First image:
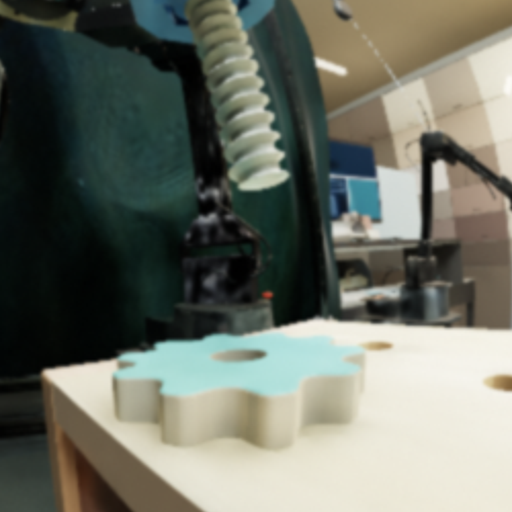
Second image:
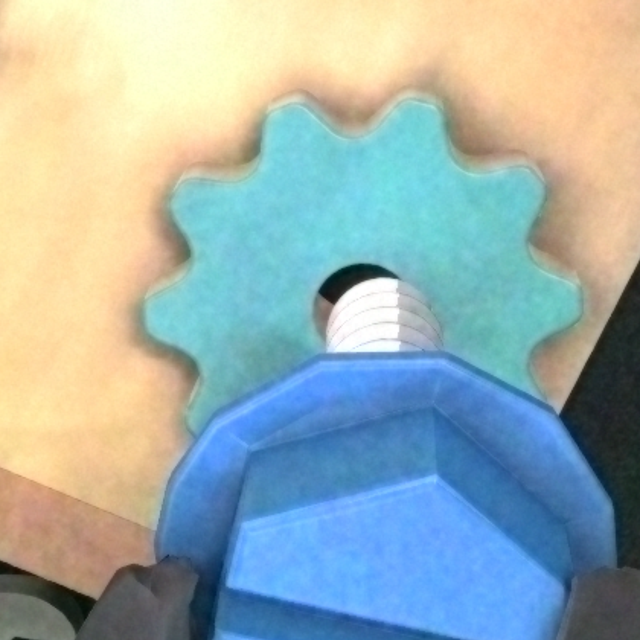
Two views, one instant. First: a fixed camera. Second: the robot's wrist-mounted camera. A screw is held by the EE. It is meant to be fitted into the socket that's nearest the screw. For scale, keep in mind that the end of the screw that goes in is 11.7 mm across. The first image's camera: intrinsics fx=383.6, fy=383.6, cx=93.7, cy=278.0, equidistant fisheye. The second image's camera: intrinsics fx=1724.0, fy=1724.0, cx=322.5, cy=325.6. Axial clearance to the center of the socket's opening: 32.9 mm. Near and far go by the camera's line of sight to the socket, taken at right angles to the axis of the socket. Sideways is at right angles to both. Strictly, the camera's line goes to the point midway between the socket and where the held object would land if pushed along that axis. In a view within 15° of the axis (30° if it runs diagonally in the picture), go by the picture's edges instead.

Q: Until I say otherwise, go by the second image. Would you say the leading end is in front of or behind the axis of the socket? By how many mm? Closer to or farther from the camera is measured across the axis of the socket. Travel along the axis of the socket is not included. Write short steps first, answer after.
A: The second image: leading end at [381, 323], socket at [363, 311]
The first image: leading end at [264, 184], socket at [238, 354]
Let g be the gap along the axis, d the offset away from the second image's camera, and s the offset to the right in the second image
s ≈ 2.0 mm
In the second image it looks 1.1 mm out along the axis: 0.3 g + 0.95 d - 0.02 s = 1.1
In the first image it looks 30.8 mm out along the axis: 0.98 g + 0.1 d - 0.2 s = 30.8
Solving: g = 32.8 mm, d = -9.1 mm
Answer: 9.1 mm in front

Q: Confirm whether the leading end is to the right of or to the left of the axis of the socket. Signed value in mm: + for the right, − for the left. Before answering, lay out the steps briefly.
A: Leading end at [381, 323], socket at [363, 311]
Gap along the axis ≈ 32.9 mm
Pushed straight in, it lands at [381, 239]
Its miss has a component of 16.9 px to the right
Scale that way ≈ 8.32 px/mm
Offset = 16.9 / 8.32 = 2.0 mm
Answer: 2.0

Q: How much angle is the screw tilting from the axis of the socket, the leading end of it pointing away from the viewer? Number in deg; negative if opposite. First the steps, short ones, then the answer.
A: If it were straight, the screw would be seen about 18° from end-on
It's seen about 22° from end-on
Its tail end leans 22 - 18 = 4° away from the viewer, so its leading end points toward the viewer
Answer: -4
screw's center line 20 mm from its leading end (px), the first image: [240, 91]
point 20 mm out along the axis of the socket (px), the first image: [233, 257]
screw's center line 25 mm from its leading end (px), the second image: [381, 431]
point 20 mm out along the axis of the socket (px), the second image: [361, 366]
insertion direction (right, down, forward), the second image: [0.03, -0.31, 0.95]
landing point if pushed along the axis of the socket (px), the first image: [276, 359]
